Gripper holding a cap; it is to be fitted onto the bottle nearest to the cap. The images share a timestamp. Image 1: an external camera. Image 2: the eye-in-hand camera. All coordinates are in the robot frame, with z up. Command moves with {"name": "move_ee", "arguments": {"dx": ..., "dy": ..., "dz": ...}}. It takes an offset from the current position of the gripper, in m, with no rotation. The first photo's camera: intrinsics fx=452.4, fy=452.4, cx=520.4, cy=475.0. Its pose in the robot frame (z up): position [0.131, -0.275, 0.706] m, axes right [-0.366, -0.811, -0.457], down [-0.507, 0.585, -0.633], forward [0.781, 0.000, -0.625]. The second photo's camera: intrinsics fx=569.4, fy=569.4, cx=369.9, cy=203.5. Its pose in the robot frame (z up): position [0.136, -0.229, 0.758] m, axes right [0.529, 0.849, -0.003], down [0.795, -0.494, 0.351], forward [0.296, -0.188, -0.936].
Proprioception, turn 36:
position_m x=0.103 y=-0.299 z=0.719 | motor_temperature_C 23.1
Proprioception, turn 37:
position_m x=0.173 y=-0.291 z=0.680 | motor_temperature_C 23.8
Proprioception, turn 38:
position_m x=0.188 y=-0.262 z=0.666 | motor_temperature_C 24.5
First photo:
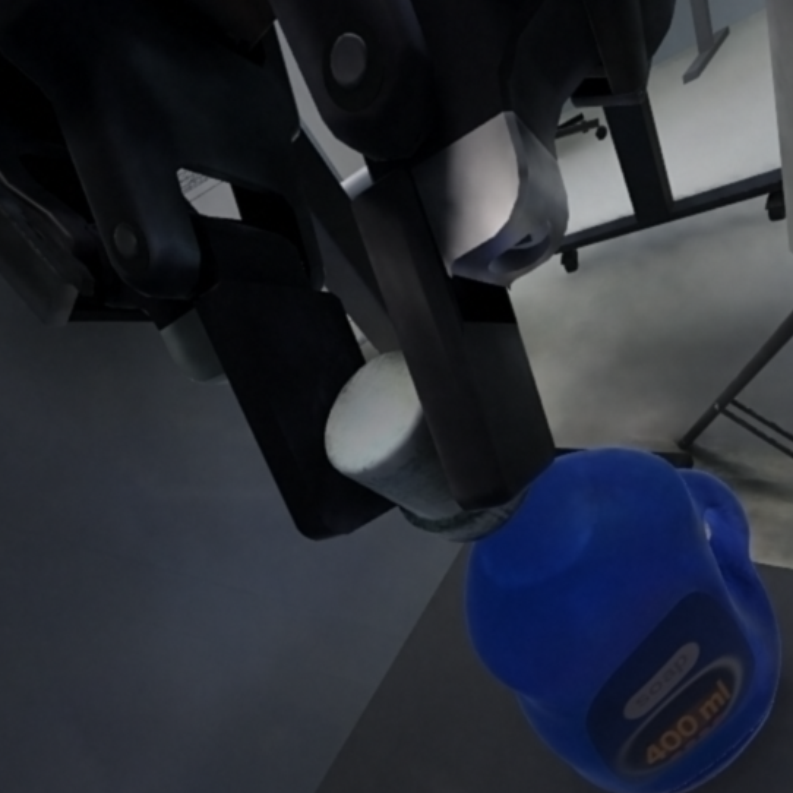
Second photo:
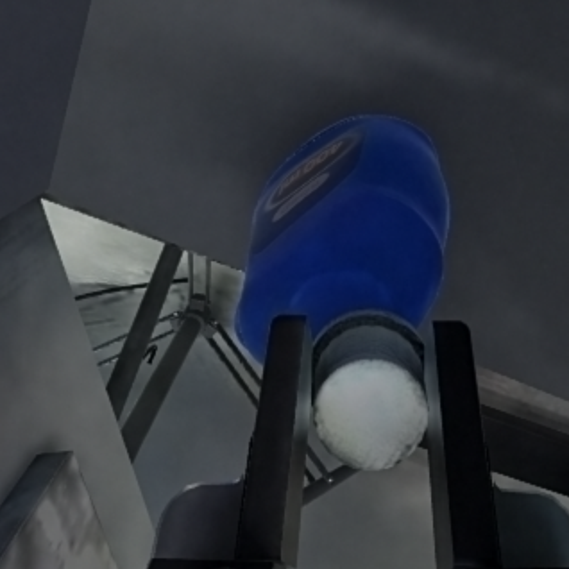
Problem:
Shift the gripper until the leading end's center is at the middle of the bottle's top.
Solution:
{"name": "move_ee", "arguments": {"dx": -0.005, "dy": -0.008, "dz": -0.009}}
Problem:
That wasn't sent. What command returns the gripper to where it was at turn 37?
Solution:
{"name": "move_ee", "arguments": {"dx": -0.015, "dy": -0.029, "dz": 0.014}}
